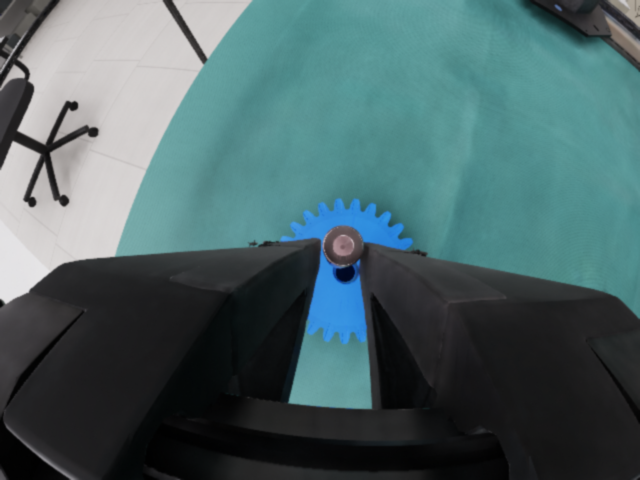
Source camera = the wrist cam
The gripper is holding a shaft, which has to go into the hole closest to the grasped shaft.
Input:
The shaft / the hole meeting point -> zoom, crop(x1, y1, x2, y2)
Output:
crop(300, 200, 400, 300)
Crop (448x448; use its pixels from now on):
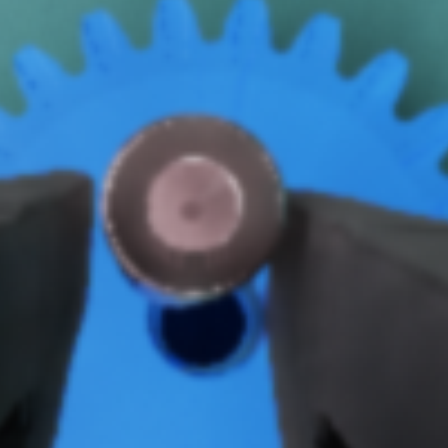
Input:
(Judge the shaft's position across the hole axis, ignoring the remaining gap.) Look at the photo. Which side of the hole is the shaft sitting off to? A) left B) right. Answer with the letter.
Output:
A
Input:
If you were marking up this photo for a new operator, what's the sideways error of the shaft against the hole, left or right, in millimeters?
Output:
Left, 4 mm
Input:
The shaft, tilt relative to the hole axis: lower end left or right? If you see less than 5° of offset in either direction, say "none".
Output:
none
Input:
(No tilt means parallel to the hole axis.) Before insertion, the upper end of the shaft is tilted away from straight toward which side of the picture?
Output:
Right
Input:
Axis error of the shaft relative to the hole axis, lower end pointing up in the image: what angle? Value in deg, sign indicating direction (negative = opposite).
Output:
1
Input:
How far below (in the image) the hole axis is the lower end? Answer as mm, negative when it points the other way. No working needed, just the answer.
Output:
-6
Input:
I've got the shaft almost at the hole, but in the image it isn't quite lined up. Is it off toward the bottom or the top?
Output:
top
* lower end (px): [176, 247]
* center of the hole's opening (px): [207, 316]
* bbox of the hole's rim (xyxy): [152, 261, 263, 372]
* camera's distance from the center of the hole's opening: 15.9 cm
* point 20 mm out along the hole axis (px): [211, 312]
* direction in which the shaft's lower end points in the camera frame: [0.04, 0.10, 0.99]
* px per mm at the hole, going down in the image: 8.3
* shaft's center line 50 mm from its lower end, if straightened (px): [171, 186]
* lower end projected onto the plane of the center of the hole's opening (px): [177, 264]
